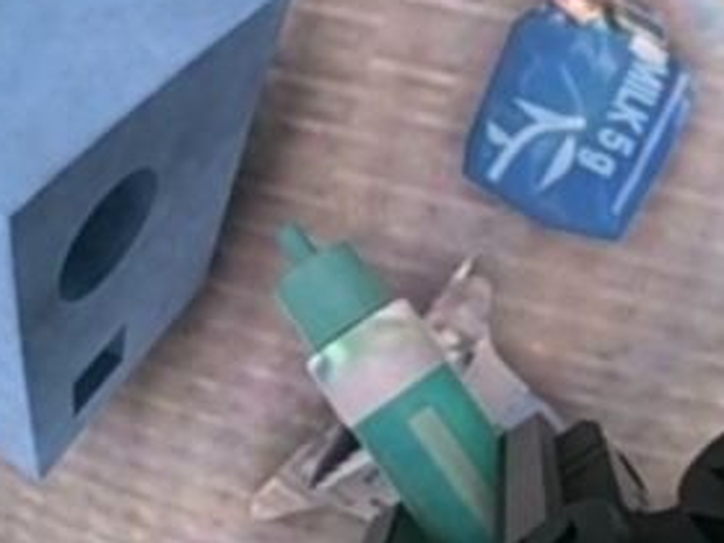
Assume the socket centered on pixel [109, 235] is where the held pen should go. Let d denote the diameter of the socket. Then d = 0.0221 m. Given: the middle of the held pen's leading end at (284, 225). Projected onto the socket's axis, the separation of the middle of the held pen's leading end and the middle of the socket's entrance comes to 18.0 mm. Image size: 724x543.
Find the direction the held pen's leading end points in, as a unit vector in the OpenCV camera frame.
[-0.57, -0.80, 0.18]
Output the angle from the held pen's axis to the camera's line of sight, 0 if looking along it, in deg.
74 degrees
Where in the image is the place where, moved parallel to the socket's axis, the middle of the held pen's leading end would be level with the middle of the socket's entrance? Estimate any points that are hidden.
(187, 161)
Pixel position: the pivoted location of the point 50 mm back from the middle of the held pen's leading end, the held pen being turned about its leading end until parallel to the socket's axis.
(566, 405)
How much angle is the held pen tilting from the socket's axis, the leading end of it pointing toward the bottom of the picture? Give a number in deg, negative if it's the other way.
-23
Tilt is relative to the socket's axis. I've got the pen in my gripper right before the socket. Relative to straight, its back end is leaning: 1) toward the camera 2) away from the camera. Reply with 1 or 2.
1
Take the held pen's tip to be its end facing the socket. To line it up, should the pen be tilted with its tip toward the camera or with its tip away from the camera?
Tilt it 6° with its tip toward the camera.
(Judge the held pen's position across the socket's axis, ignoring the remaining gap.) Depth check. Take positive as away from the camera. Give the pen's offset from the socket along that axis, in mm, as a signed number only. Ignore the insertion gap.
+11.1
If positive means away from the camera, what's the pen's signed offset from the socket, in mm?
+11.1 mm
